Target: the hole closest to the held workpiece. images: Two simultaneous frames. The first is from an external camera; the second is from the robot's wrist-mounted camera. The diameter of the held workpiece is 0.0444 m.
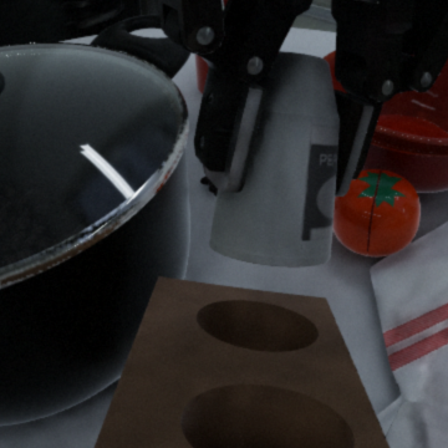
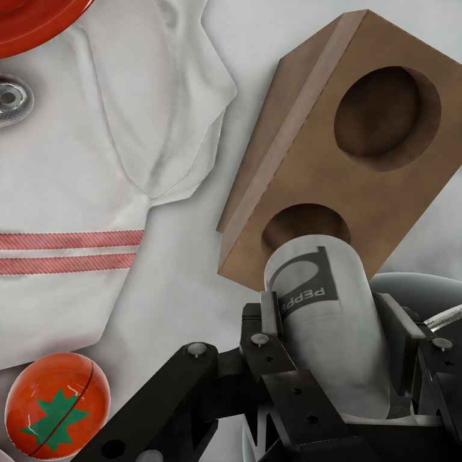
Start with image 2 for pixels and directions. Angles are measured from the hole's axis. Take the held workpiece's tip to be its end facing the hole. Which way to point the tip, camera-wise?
Away from the camera.
